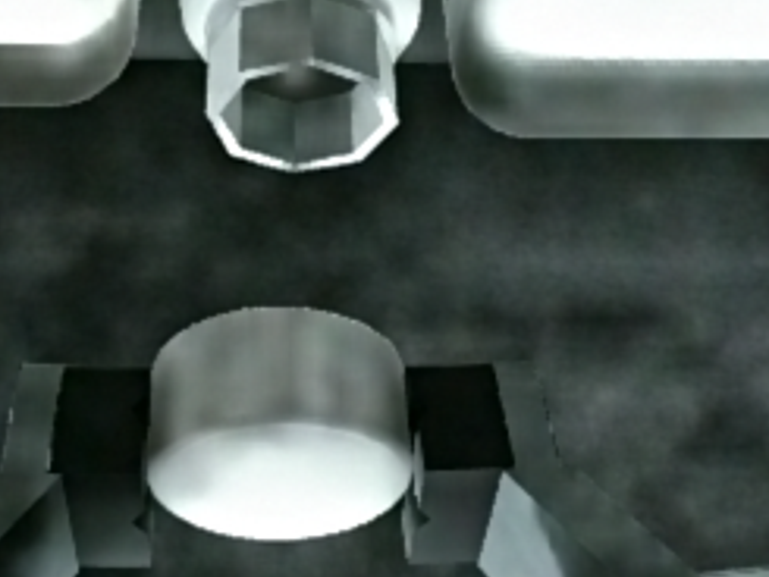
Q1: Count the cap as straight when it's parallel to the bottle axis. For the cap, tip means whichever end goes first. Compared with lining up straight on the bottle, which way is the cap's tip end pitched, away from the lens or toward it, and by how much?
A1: Away from the lens, 9°
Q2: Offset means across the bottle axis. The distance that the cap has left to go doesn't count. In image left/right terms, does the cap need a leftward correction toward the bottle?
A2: No
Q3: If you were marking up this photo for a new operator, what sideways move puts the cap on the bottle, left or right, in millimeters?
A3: Right, 3.2 mm
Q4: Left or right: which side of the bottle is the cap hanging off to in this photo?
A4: left
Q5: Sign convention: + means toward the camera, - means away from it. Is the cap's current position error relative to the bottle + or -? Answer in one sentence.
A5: The error is -.
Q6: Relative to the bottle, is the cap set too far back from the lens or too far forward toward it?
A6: Too far back from the lens, 7.1 mm.
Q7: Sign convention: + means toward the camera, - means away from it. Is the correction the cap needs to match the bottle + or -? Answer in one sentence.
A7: The correction is +.
